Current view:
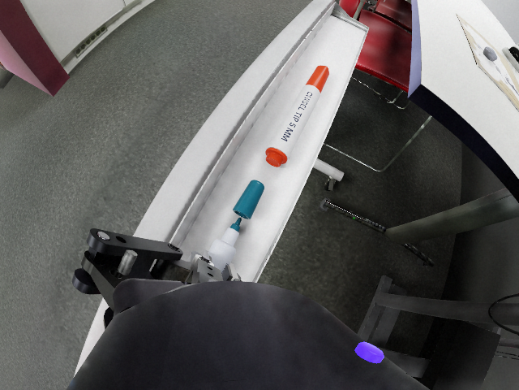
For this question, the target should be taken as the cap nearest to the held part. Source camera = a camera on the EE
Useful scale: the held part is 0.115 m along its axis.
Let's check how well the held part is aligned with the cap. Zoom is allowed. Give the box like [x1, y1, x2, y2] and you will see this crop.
[190, 160, 290, 260]
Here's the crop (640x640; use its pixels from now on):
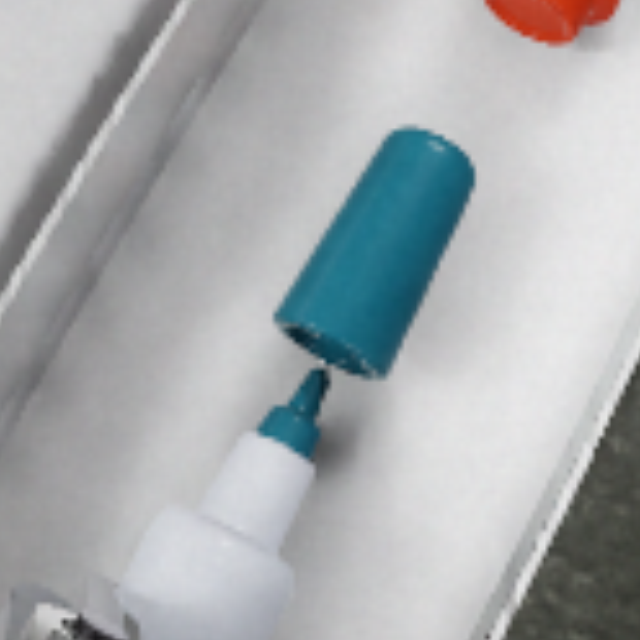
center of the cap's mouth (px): (327, 351)
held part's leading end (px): (327, 363)
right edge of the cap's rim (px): (368, 374)
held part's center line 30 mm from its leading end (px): (210, 581)
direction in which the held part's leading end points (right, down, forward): [0.45, -0.84, 0.32]
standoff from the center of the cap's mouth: 1.2 mm
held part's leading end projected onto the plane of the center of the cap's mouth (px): (331, 354)
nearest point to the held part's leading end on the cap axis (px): (322, 360)
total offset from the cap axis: 0.7 mm
